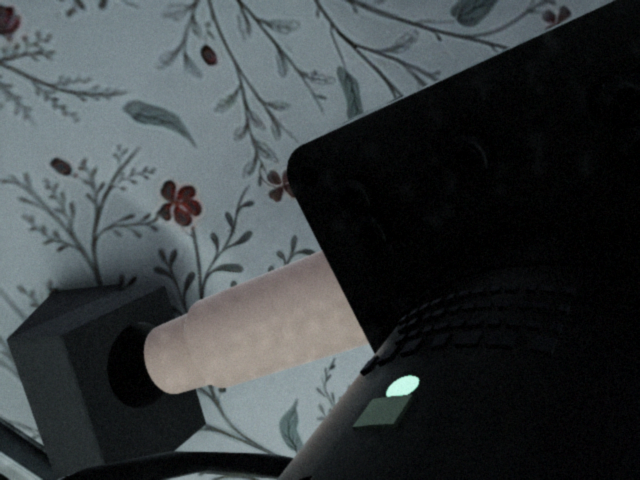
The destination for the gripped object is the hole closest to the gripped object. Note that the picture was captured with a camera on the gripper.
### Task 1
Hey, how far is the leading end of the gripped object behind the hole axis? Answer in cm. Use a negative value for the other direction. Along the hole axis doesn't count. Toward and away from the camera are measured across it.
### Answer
-0.6

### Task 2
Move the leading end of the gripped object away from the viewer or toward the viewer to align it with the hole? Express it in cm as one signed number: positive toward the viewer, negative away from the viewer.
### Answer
-0.6

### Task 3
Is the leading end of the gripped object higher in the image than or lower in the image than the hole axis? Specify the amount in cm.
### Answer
Higher, 0.1 cm

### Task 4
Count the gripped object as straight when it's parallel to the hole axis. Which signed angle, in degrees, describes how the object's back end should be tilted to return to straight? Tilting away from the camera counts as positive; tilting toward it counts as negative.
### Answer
-6°
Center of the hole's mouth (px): (142,364)
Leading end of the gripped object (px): (167,360)
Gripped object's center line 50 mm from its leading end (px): (286,317)
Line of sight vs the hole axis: 42 degrees
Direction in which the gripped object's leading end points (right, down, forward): [-0.87, 0.35, 0.35]
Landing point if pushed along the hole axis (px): (129,361)
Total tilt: 15 degrees
